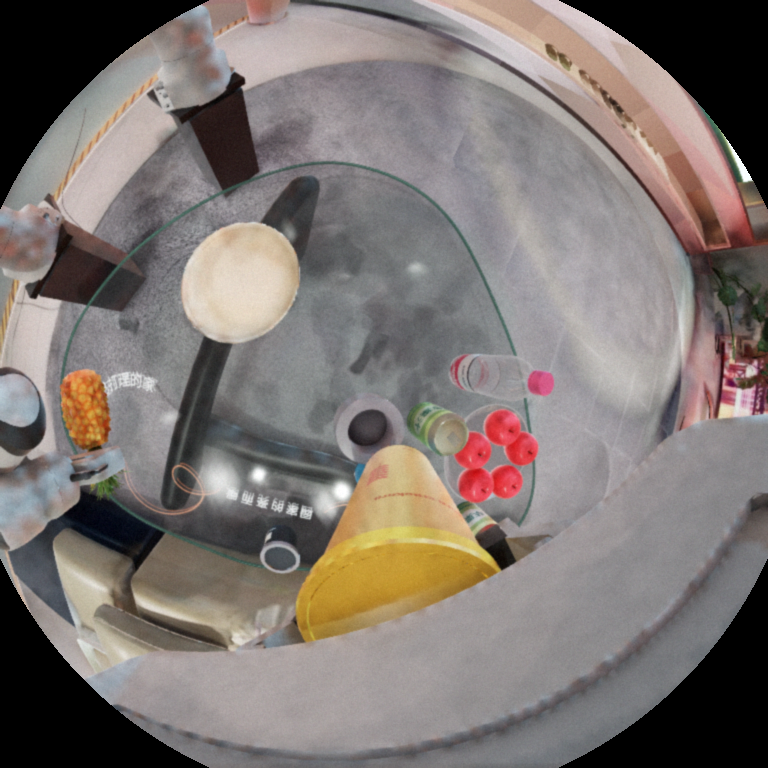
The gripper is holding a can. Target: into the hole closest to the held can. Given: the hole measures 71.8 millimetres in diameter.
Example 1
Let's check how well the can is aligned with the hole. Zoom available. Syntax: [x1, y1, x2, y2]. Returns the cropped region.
[320, 290, 650, 620]
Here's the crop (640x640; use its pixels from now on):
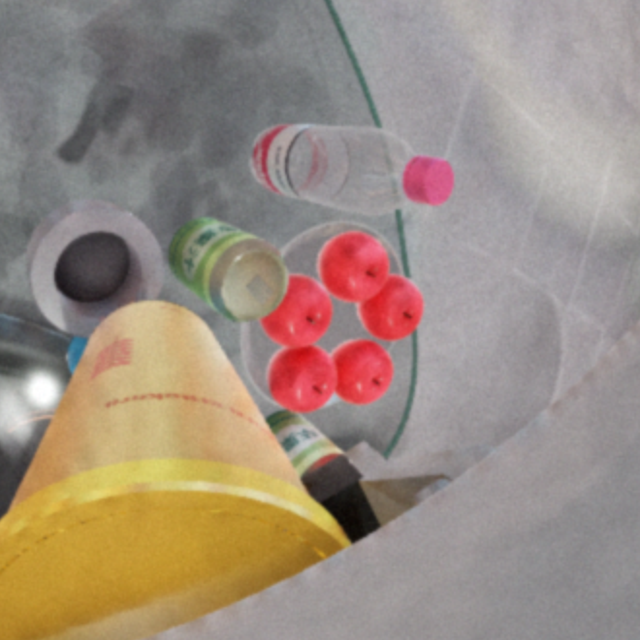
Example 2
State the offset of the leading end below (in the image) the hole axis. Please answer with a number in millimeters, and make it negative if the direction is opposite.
-3.9
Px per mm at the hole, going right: 1.2
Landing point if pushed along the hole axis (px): (85, 271)
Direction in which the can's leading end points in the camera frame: [0.04, 0.07, 1.00]
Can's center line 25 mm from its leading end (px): (153, 380)
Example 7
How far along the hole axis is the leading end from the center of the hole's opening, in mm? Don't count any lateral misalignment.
Can't tell exactly from this far: probably 159 to 205 mm. A closer look would settle it.
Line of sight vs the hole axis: 19°
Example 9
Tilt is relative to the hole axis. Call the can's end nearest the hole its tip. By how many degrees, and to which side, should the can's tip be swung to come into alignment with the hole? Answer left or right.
16 degrees, left
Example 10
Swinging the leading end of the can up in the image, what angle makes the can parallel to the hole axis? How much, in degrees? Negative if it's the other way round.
10
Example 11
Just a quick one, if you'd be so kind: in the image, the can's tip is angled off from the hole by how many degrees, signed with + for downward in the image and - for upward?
+10°
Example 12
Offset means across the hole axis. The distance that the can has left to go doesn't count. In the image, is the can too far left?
Yes
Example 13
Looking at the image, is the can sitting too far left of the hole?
Yes
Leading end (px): (152, 366)
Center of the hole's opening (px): (98, 275)
